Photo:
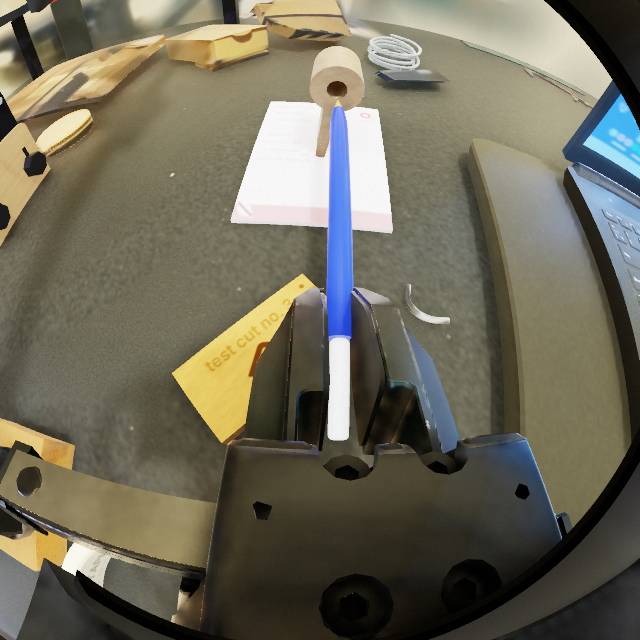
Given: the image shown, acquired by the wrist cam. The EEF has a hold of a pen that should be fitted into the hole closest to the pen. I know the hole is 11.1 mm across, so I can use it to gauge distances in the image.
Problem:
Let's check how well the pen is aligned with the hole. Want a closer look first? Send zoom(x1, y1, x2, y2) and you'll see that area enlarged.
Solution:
zoom(280, 50, 380, 150)
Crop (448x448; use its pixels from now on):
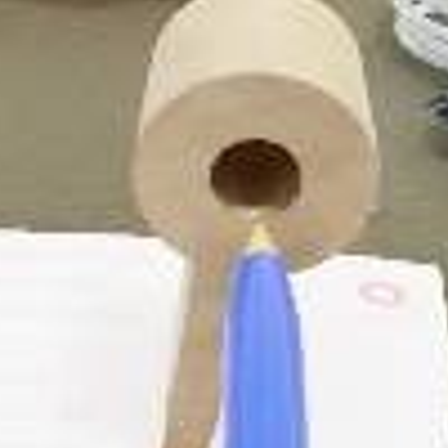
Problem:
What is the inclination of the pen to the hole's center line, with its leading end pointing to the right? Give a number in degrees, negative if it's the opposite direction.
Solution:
-0.7
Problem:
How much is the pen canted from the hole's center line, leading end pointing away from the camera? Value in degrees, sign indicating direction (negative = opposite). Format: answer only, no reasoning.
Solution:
-6.4
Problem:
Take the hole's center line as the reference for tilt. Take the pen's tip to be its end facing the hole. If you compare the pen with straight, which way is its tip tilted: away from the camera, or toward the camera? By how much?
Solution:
Toward the camera, 6.4 degrees
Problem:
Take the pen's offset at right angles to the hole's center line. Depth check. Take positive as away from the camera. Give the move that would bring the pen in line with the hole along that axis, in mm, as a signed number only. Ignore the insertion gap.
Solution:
-6.7
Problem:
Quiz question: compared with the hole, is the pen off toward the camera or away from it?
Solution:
Away from it
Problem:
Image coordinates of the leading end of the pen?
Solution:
(259, 226)
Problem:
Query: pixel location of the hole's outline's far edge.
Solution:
(255, 218)
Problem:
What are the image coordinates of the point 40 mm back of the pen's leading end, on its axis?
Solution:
(262, 421)
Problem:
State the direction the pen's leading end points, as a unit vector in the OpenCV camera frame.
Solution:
[0.03, -0.94, 0.34]
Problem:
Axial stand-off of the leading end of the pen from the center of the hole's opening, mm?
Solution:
0.3 mm
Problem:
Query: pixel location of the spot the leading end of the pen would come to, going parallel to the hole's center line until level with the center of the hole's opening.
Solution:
(259, 225)
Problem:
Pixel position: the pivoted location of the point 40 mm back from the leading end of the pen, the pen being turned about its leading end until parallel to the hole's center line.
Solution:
(258, 386)
